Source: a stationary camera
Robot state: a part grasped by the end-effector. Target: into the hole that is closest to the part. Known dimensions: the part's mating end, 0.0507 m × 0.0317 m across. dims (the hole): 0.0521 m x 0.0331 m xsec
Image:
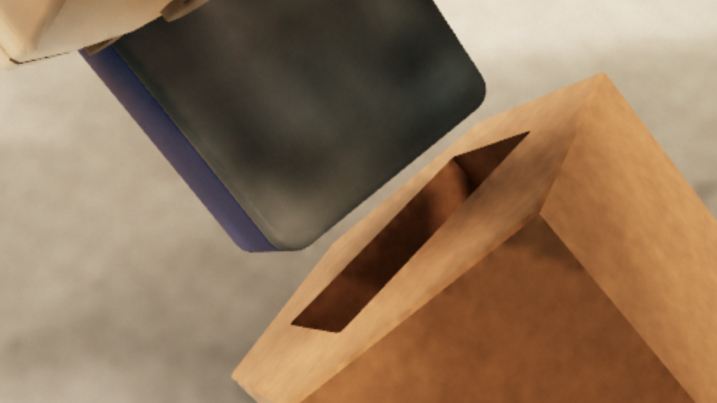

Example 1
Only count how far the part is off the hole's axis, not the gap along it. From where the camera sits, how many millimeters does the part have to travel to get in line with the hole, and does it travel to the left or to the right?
1.1 mm, to the left
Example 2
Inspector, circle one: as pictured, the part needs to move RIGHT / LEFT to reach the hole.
Left
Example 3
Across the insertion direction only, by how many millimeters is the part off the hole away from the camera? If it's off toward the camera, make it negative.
+3.4 mm
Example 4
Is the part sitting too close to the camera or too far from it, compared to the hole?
Too far
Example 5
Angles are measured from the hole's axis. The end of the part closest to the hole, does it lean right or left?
It leans left.
